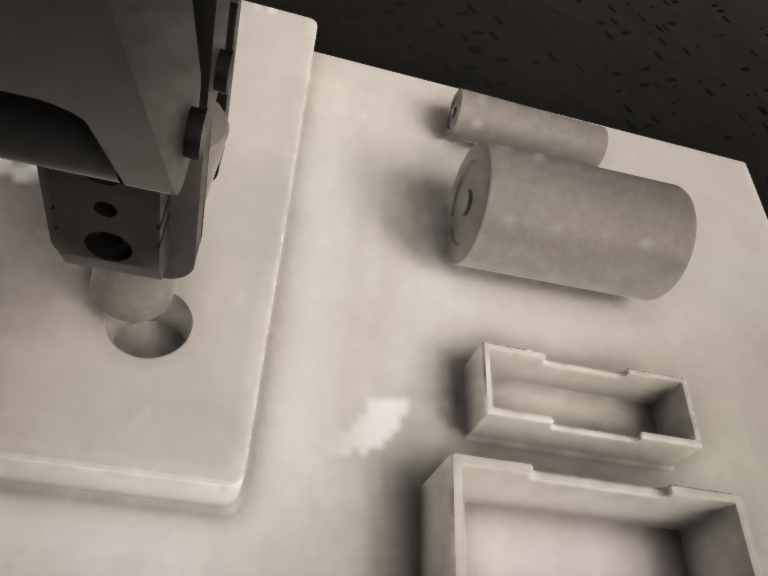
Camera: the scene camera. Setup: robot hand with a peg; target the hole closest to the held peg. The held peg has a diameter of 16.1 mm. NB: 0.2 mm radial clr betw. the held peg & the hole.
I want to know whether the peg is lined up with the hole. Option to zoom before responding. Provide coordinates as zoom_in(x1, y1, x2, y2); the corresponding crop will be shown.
zoom_in(20, 220, 230, 430)
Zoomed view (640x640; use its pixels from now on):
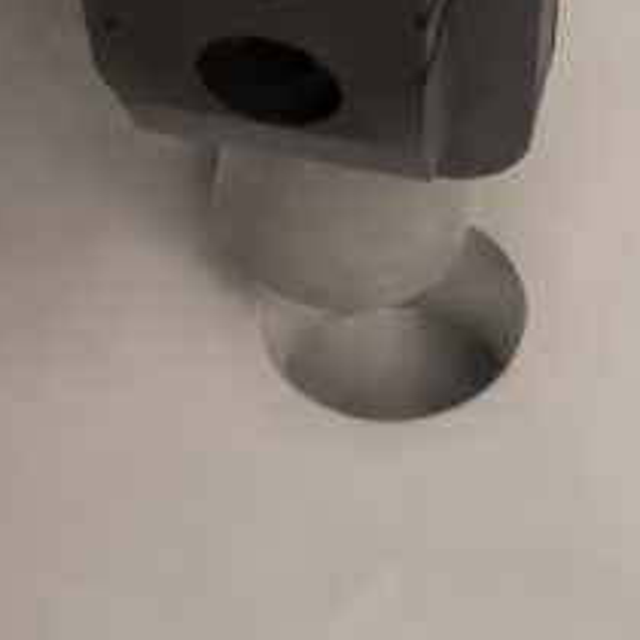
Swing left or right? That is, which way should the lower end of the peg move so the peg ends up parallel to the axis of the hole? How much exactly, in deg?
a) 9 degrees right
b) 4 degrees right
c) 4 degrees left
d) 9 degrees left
a
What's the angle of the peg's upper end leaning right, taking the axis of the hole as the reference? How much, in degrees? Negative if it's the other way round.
9
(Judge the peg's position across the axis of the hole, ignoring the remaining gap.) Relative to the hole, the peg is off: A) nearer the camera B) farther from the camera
B
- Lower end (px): [342, 211]
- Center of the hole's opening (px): [395, 307]
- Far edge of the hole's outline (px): [392, 203]
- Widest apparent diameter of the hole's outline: 264 px
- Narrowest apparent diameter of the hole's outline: 210 px
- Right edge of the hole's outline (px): [525, 303]
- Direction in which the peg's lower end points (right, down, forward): [-0.41, 0.54, 0.74]
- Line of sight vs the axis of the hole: 32 degrees
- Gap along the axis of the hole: 2.1 mm
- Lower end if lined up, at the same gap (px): [395, 291]
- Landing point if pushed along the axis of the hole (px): [342, 229]
